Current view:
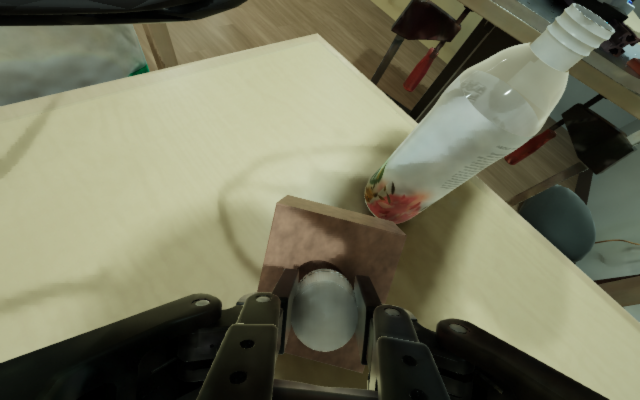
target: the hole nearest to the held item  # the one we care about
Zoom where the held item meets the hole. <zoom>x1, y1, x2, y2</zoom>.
<zoom>280, 260, 410, 390</zoom>
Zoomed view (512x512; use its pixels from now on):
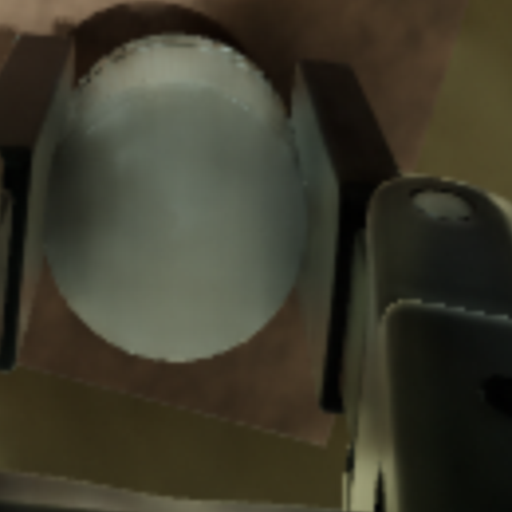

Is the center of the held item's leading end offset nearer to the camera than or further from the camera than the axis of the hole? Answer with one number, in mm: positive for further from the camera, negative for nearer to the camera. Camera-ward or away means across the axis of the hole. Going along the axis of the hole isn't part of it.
+0.1

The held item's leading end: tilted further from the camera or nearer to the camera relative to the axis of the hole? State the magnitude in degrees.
Further, 17 degrees

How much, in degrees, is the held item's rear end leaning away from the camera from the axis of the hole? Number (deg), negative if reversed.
-17

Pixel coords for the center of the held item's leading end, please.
x=175, y=158

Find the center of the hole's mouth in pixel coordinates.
x=150, y=108

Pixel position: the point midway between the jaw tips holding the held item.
x=179, y=121

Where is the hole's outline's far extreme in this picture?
x=141, y=210

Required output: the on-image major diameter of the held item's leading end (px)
255 px

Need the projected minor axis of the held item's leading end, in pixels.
242 px

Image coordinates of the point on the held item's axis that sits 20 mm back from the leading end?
x=174, y=209

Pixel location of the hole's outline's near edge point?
x=161, y=1

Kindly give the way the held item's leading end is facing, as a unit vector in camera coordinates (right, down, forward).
[0.02, 0.13, 0.99]

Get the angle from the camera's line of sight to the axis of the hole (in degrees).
29 degrees

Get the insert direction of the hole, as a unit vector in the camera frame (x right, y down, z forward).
[0.06, -0.16, 0.99]

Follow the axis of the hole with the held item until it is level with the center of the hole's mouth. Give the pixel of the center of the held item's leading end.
x=178, y=111
